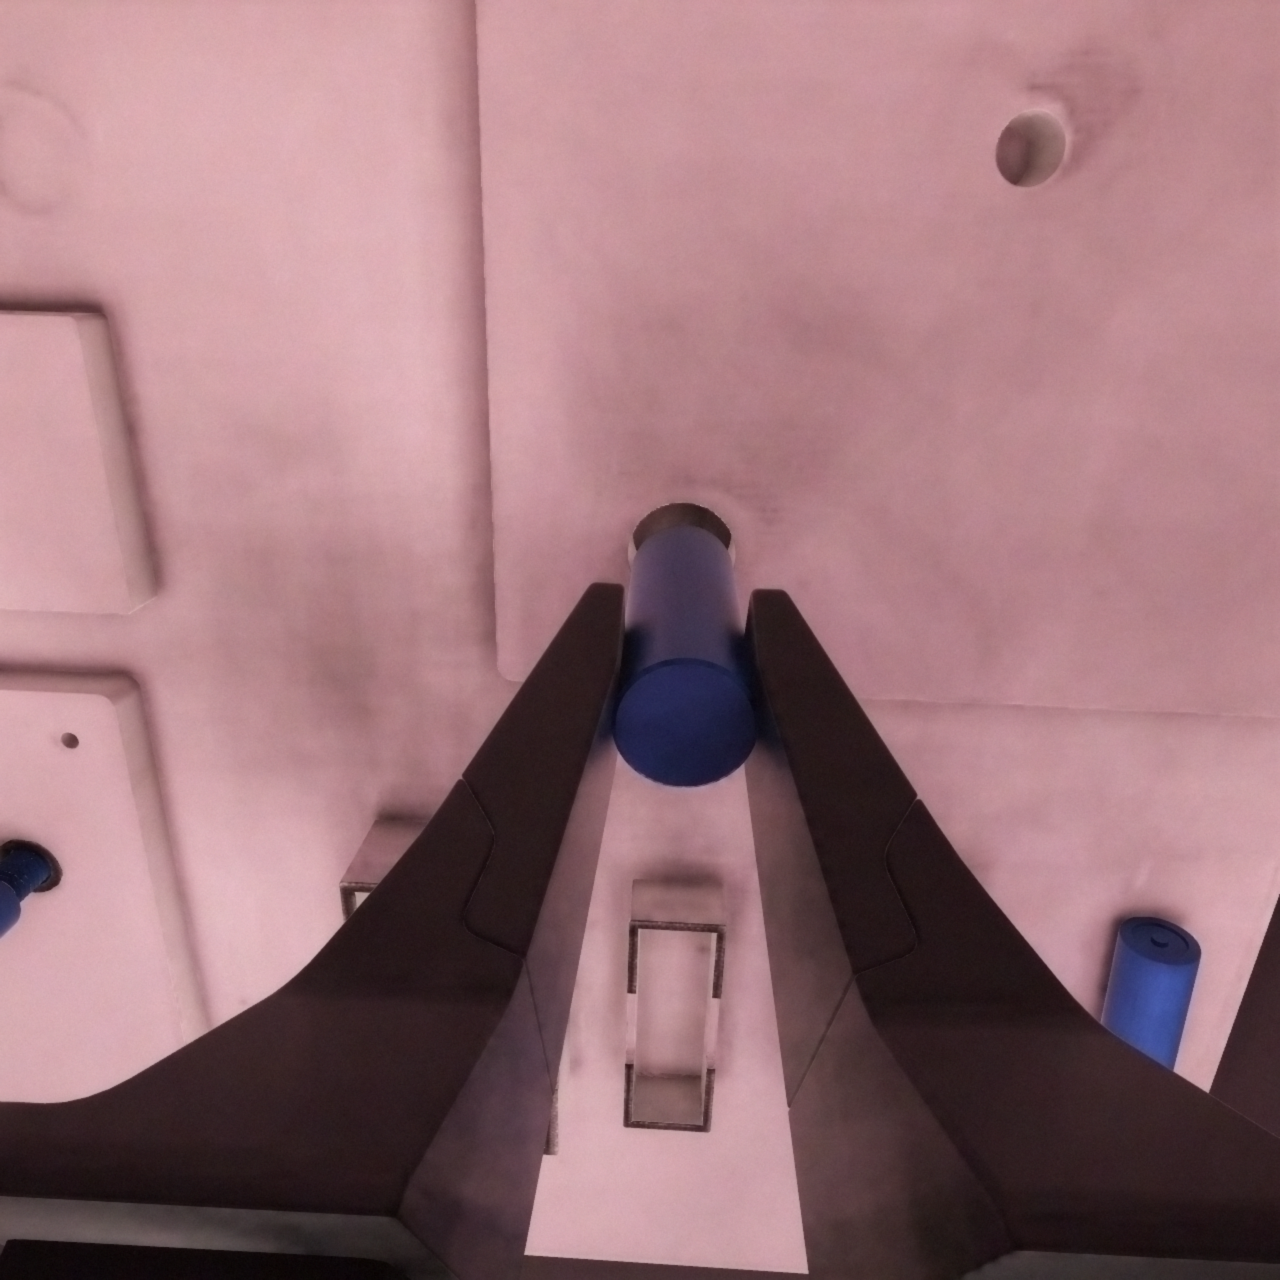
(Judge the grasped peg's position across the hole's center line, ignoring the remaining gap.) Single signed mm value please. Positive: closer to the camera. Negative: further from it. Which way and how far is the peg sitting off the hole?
-1.8
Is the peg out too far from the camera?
Yes
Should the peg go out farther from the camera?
No
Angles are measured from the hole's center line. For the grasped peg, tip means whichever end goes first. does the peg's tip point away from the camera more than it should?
no
